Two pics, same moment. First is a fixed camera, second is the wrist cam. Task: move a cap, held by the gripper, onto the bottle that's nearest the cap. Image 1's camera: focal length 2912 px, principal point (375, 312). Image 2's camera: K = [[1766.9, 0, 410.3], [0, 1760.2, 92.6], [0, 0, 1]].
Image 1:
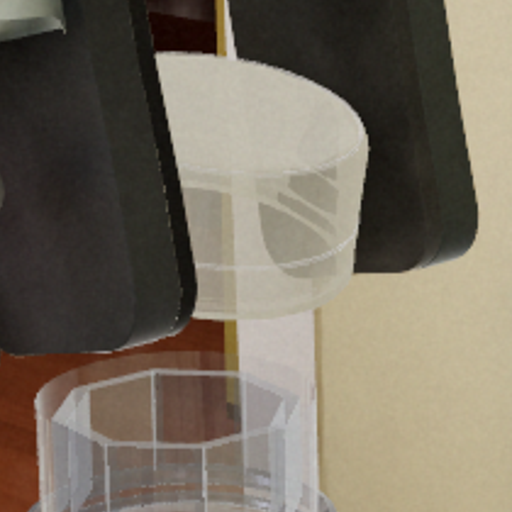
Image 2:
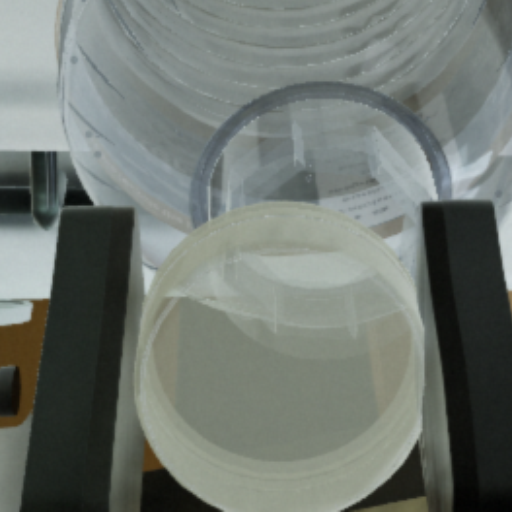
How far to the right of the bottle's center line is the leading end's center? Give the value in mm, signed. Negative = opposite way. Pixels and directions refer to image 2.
-5.2
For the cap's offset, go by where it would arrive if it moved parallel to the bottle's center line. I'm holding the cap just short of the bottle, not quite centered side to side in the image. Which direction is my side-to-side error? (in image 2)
Leftward.
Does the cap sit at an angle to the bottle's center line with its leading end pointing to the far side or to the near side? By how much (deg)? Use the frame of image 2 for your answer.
far side, 13 degrees
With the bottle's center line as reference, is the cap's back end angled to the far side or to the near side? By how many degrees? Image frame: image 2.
near side, 13 degrees
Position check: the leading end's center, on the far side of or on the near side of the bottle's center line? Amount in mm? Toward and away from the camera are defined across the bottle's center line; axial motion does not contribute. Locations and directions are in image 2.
far side, 2.0 mm
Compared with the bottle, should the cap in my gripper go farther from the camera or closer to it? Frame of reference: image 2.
It should go closer to the camera.
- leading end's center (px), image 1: (198, 247)
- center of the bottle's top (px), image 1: (176, 407)
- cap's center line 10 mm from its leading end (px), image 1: (213, 144)
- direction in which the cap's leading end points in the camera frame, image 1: [-0.16, 0.88, 0.44]
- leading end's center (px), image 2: (282, 339)
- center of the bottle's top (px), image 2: (327, 251)
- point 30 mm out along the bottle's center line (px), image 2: (346, 416)
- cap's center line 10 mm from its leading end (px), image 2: (283, 374)
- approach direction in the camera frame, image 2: [-0.10, -0.40, 0.91]
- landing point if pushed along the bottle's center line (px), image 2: (278, 272)
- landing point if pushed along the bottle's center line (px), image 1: (202, 388)
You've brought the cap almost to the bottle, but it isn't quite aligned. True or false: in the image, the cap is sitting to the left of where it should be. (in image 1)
False
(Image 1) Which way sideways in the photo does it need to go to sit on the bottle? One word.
left
